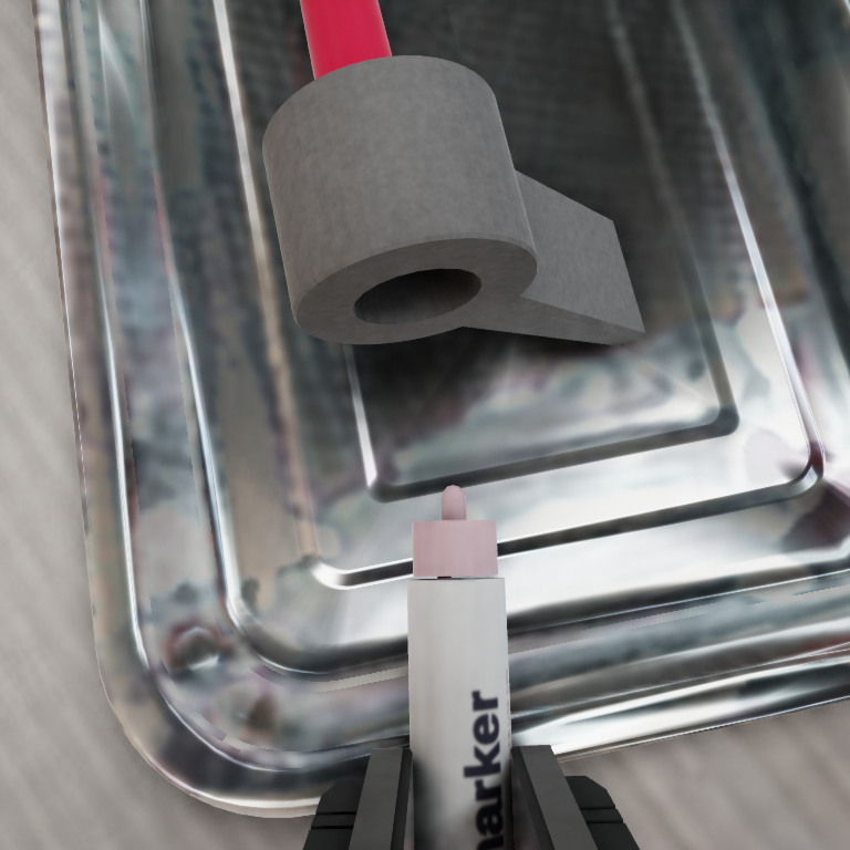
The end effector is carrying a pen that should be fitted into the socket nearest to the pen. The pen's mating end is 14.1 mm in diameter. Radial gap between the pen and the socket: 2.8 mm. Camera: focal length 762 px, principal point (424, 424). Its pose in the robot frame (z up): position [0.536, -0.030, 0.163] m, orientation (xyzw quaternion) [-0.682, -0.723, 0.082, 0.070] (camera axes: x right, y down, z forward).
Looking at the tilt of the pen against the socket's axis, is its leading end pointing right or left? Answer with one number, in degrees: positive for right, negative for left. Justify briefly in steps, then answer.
Leading end at (452, 485)
50 mm back along its center line: (462, 799)
If it were straight, that would be at (522, 795)
The difference has a component of 60.0 px left
At about 6.33 px/mm, that's 60.0 / 6.33 = 9.5 mm
Its tail end leans asin(9.5 / 50) = 11° that way, so its leading end points right
Answer: 11

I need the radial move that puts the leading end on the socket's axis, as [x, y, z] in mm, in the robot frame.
[0.0, -0.1, 20.6]

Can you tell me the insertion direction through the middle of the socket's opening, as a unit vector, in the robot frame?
[-0.96, -0.27, 0.00]

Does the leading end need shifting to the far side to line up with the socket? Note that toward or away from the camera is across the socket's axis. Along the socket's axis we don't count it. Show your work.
Leading end at (452, 485), socket at (417, 298)
Gap along the axis ≈ 26.3 mm
Pushed straight in, it lands at (420, 342)
Its miss has a component of 42.7 px to the far side
Scale that way ≈ 2.07 px/mm
Offset = 42.7 / 2.07 = 20.6 mm
Answer: No

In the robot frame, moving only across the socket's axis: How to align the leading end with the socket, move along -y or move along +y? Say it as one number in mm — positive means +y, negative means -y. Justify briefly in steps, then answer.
Move right ≈ 1.1 mm, along [-0.27, 0.96, 0.06]
Move to the far side ≈ -20.6 mm, along [-0.02, 0.06, -1.00]
y: 1.1 × 0.96 + -20.6 × 0.06 = -0.2 mm
Answer: -0.2

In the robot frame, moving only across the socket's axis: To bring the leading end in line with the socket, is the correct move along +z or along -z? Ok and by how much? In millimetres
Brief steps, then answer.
Move right ≈ 1.1 mm, along [-0.27, 0.96, 0.06]
Move to the far side ≈ -20.6 mm, along [-0.02, 0.06, -1.00]
z: 1.1 × 0.06 + -20.6 × -1.0 = 20.7 mm
Answer: +z, 20.7 mm

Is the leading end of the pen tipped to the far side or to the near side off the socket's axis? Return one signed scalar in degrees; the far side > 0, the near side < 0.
-2

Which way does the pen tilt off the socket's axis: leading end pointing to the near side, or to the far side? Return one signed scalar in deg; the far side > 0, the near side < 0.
-2

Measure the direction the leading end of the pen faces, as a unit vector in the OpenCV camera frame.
[-0.02, -0.98, 0.18]
